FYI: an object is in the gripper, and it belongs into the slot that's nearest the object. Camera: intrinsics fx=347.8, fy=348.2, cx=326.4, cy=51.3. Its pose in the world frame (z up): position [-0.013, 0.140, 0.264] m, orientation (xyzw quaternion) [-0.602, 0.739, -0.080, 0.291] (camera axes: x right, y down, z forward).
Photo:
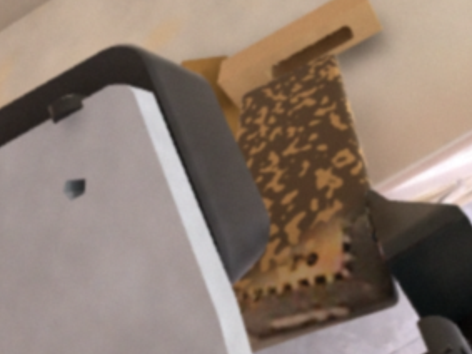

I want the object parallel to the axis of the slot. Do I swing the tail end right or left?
right
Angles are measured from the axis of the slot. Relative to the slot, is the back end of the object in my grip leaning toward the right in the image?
No
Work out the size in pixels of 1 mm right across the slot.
1.2
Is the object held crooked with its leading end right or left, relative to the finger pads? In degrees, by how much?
right, 12°
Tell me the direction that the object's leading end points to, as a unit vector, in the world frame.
[0.91, 0.16, -0.39]
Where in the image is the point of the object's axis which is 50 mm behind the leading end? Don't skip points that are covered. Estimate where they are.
(291, 125)
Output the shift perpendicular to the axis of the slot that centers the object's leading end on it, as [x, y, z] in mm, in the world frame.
[2.4, -17.8, -5.0]
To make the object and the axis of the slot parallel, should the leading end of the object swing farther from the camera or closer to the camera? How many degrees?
farther, 6°
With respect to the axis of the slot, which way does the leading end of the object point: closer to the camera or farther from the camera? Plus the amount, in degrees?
closer, 6°
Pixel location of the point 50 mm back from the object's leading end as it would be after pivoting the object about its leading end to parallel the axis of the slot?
(295, 118)
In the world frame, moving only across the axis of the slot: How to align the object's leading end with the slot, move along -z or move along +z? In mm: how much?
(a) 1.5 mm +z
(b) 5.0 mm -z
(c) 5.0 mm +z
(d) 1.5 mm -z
b
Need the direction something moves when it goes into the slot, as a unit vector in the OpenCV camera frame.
[-0.17, -0.44, 0.88]
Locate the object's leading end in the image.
(289, 77)
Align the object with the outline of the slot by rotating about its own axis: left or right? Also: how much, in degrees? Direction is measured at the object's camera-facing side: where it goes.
left, 1°
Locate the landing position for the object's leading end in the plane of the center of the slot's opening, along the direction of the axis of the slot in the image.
(287, 59)
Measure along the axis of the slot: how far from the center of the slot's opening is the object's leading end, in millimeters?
Unclear from this far: probably 17 to 47 mm. A closer look would settle it.
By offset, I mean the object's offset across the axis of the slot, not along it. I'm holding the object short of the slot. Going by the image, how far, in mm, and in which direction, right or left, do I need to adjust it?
18.7 mm, right
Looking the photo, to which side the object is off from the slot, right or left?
Left
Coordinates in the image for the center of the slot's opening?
(309, 53)
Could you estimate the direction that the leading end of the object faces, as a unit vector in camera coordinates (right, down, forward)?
[-0.12, -0.54, 0.83]
